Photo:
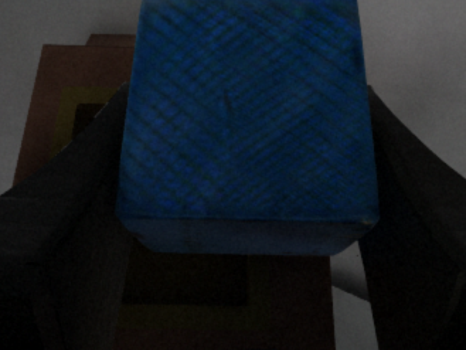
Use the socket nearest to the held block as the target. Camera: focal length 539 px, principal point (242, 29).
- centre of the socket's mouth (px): (156, 195)
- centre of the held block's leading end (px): (245, 159)
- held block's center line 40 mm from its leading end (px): (247, 107)
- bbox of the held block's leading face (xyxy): [149, 76, 337, 256]
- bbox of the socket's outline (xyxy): [42, 102, 250, 306]
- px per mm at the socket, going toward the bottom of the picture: 3.7
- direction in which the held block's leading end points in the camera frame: [-0.01, 0.49, 0.87]

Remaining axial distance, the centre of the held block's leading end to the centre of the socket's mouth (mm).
Hard to tell when looking along the axis: about 0 to 13 mm. A look from the side would settle it.
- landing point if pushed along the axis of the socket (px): (244, 162)
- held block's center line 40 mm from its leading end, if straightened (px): (251, 108)

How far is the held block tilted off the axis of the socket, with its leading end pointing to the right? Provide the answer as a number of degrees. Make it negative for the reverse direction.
1.3

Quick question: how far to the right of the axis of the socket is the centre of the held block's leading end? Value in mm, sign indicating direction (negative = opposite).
24.9

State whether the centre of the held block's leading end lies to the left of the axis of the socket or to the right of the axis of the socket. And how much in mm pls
right, 24.9 mm

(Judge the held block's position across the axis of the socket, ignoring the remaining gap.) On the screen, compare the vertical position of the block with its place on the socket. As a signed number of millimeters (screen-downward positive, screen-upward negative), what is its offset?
-9.7 mm

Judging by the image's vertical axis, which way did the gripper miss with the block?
Up

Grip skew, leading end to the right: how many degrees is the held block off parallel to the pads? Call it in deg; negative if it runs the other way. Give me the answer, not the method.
0.8

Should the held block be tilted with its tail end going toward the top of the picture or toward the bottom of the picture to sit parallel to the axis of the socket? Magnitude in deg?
down, 0.4°
